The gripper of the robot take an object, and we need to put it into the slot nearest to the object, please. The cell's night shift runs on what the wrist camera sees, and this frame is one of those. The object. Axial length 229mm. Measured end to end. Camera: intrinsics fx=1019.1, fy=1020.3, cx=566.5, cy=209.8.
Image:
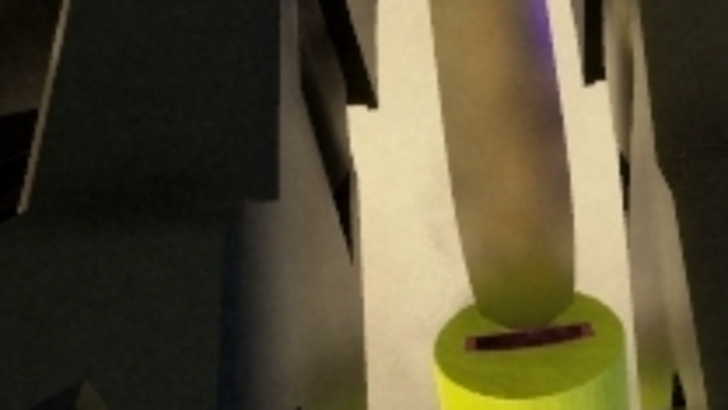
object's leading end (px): (528, 323)
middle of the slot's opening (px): (529, 338)
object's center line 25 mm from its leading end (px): (517, 241)
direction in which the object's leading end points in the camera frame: [0.04, 0.60, 0.80]
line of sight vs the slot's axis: 55.0°
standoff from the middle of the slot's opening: 4.3 mm
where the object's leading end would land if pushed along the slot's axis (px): (530, 344)
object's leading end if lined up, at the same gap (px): (526, 318)
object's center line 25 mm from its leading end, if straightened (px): (514, 195)
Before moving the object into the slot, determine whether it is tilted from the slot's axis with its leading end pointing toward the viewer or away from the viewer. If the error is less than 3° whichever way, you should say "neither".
away
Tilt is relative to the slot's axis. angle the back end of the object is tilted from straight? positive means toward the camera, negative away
+25.3°
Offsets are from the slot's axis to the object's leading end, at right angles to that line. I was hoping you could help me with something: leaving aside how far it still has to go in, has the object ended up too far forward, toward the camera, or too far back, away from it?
forward
